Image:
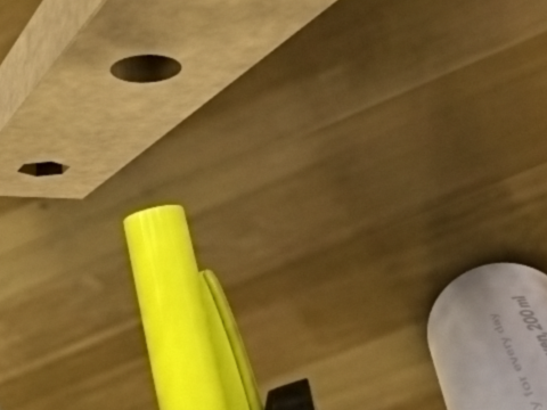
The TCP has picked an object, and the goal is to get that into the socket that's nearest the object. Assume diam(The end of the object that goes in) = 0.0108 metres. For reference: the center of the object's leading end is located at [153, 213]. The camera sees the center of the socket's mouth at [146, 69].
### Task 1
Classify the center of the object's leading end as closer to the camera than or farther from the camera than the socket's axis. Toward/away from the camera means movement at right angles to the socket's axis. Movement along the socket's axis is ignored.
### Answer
closer
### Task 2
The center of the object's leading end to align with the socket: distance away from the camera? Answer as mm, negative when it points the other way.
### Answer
8
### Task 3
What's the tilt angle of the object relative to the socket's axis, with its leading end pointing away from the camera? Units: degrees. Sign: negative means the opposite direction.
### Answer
-1
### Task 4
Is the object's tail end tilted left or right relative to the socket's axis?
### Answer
right
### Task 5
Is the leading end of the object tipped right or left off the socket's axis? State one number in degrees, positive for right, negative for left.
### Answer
-9
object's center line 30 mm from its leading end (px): [192, 388]
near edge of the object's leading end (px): [152, 206]
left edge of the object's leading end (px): [122, 220]
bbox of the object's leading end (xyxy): [122, 203, 182, 223]
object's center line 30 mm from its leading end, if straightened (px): [162, 393]
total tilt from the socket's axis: 9°
